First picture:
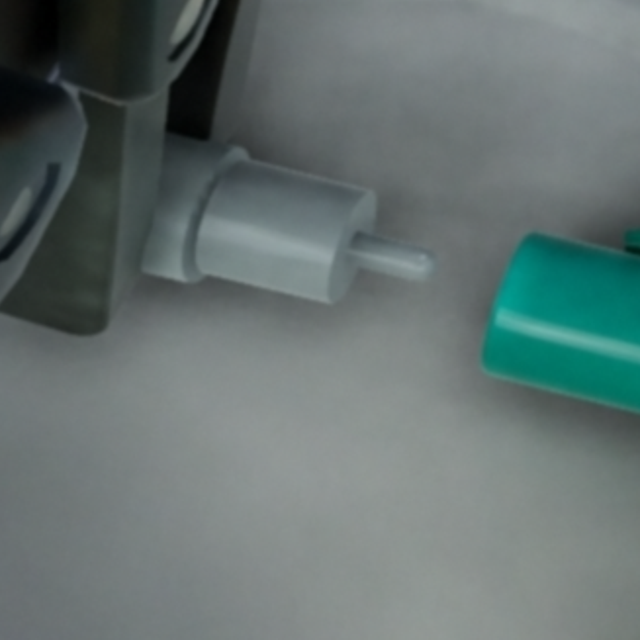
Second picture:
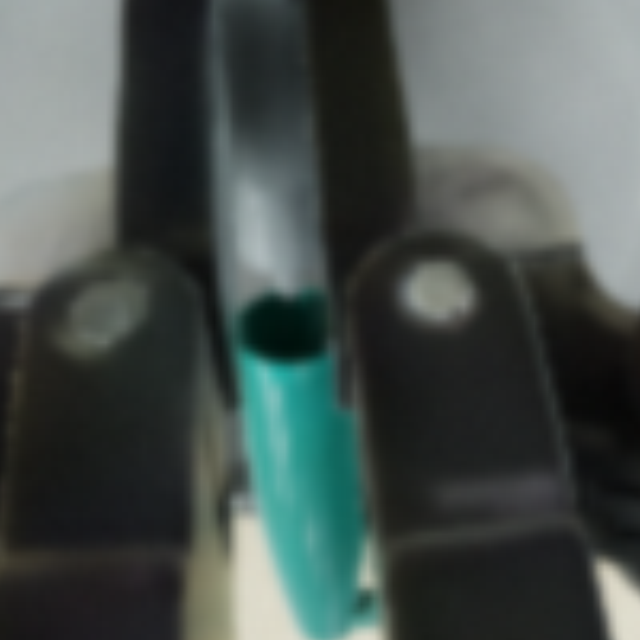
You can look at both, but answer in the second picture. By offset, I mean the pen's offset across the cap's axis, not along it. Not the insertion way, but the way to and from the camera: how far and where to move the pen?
2 mm farther from the camera

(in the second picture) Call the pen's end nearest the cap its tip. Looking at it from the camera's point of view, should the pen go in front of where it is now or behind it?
behind

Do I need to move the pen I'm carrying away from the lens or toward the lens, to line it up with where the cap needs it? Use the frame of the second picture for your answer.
I need to move it away from the lens.
